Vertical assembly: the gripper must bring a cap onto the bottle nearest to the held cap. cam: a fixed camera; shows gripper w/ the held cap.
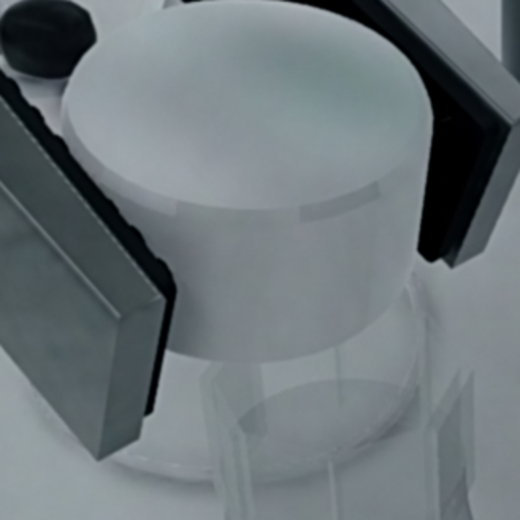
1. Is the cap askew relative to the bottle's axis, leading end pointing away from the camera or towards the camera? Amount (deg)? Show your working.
If it were straight, the cap would be seen about 56° from end-on
It's seen about 48° from end-on
Its rear end leans 56 - 48 = 8° towards the camera, so its leading end points away from the camera
Final answer: Away, 8 degrees
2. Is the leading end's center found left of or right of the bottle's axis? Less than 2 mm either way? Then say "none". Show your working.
Leading end at (242, 249), bottle at (334, 371)
Gap along the axis ≈ 15.9 mm
Pushed straight on, it lands at (256, 377)
Its miss has a component of 77.8 px left
Scale that way ≈ 9.75 px/mm
Offset = 77.8 / 9.75 = 8.0 mm
Final answer: Left
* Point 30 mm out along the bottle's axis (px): (314, 114)
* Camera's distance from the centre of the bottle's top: 15.5 cm
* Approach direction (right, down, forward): [0.10, 0.84, 0.54]
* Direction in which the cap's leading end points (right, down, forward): [-0.02, 0.76, 0.65]
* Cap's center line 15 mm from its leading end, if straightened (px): (226, 114)
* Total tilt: 10 degrees
